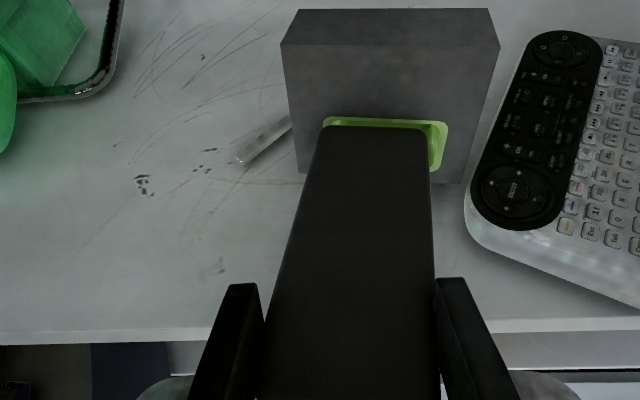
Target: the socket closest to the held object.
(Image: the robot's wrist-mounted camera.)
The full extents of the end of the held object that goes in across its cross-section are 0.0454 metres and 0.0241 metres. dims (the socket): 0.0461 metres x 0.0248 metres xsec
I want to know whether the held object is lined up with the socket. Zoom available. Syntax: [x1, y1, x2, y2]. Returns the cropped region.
[160, 10, 550, 400]
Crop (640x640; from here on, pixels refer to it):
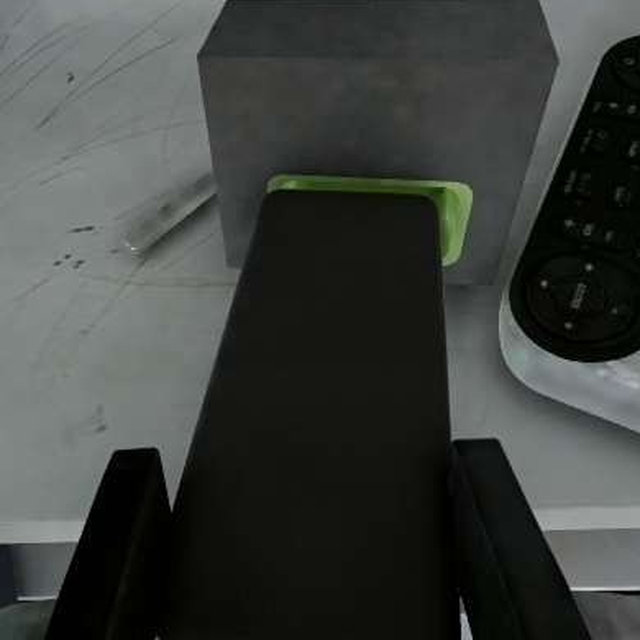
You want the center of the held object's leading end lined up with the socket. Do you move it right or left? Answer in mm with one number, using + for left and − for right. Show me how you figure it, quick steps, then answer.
Leading end at [348, 222], socket at [364, 222]
Gap along the axis ≈ 1.0 mm
Pushed straight in, it lands at [348, 220]
Its miss has a component of 16.3 px left
Scale that way ≈ 3.75 px/mm
Offset = 16.3 / 3.75 = 4.3 mm
Answer: -4.3
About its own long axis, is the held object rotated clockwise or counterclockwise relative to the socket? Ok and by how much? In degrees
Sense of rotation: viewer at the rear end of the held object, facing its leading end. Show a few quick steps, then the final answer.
Across its leading end, its midline runs from [273, 218] to [427, 226]
Matched to the socket, that would run from [273, 218] to [426, 226]
So it's rolled about 0°
Answer: 0°
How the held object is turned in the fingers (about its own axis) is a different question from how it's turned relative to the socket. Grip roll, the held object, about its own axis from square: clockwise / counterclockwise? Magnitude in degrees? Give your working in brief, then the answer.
Across its leading end, its midline runs from [273, 218] to [427, 226]
Square in the fingers, that would run from [273, 219] to [427, 225]
So it's rolled about 1° clockwise
Answer: clockwise, 1°
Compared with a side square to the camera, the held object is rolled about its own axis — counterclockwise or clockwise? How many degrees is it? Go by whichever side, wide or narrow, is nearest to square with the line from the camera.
counterclockwise, 3°
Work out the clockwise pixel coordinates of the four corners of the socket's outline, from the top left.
[278, 179], [461, 188], [446, 262], [282, 251]
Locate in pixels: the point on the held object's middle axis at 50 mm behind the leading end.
[331, 367]
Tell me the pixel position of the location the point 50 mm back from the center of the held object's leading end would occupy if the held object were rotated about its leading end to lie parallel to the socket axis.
[331, 370]
